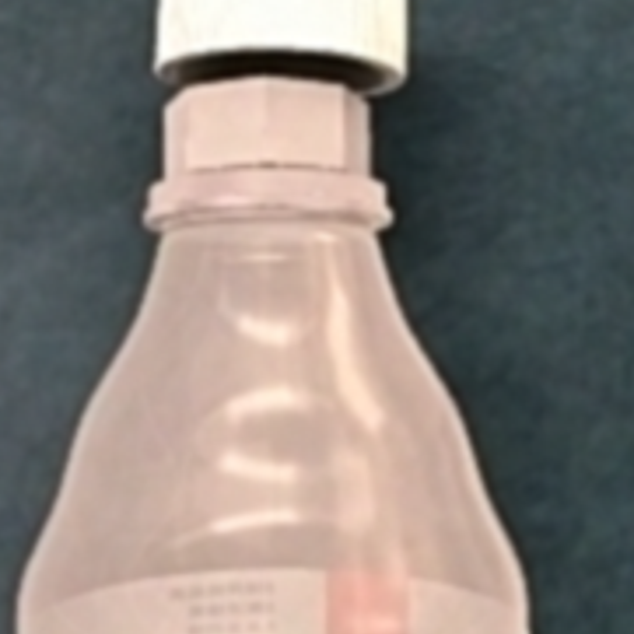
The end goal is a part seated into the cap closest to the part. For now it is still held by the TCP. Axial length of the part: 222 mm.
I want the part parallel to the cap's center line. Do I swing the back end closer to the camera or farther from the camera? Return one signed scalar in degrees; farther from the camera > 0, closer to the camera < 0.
4
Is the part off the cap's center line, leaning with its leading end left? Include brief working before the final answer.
Leading end at [266, 104]
50 mm back along its center line: [268, 483]
If it were straight, that would be at [256, 478]
The difference has a component of 12.6 px right
At about 7.54 px/mm, that's 12.6 / 7.54 = 1.7 mm
Its back end leans asin(1.7 / 50) = 2° that way, so its leading end points left
Final answer: Yes
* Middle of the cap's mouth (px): [280, 76]
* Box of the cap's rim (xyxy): [171, 50, 388, 97]
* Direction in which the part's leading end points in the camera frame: [-0.01, -0.99, -0.17]
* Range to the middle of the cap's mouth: 12.7 cm
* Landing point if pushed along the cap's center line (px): [267, 80]
